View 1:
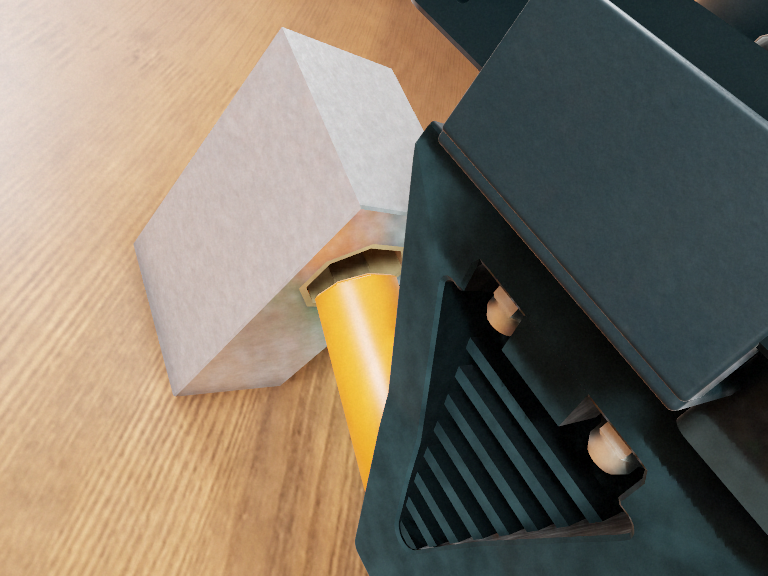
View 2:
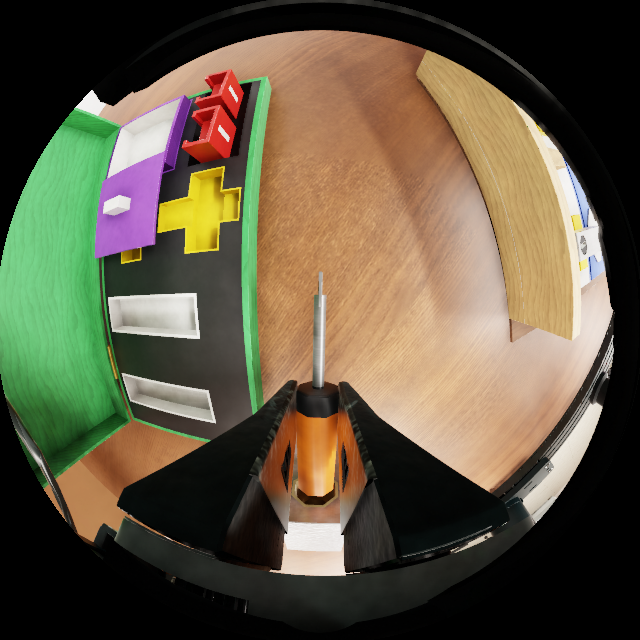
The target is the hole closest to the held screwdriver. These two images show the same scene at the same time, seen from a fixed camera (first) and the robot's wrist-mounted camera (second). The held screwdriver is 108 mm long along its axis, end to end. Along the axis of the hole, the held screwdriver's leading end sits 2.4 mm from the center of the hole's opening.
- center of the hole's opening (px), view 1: (356,277)
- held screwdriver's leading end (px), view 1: (355,288)
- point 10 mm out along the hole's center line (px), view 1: (372,317)
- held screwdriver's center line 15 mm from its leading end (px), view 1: (374,353)
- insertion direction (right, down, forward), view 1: [-0.36, -0.85, 0.39]
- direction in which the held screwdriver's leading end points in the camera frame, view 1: [-0.27, -0.91, 0.30]
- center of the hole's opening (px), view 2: (315,489)
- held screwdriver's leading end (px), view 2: (315,485)
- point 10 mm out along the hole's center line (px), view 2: (315,478)
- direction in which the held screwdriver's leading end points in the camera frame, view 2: [-0.02, 1.00, 0.07]
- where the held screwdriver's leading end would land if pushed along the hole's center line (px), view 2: (315,487)
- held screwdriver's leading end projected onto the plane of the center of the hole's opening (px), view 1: (352,279)

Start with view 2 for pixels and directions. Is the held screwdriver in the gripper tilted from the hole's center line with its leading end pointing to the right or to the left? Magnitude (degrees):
left, 1°

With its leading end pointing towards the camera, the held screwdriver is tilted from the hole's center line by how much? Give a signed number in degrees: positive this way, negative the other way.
8

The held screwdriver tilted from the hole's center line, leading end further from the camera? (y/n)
no

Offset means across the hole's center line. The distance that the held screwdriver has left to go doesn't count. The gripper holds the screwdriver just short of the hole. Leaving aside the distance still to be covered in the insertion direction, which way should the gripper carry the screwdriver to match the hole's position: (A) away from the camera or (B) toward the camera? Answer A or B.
B

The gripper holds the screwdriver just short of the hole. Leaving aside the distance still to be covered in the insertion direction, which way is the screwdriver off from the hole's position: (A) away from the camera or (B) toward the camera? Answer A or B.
A

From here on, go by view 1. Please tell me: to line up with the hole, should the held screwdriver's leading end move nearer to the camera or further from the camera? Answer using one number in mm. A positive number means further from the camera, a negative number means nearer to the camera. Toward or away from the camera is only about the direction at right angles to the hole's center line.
-0.3

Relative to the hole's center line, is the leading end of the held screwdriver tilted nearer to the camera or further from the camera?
nearer

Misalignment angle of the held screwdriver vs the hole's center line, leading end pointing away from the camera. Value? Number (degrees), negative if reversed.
-5
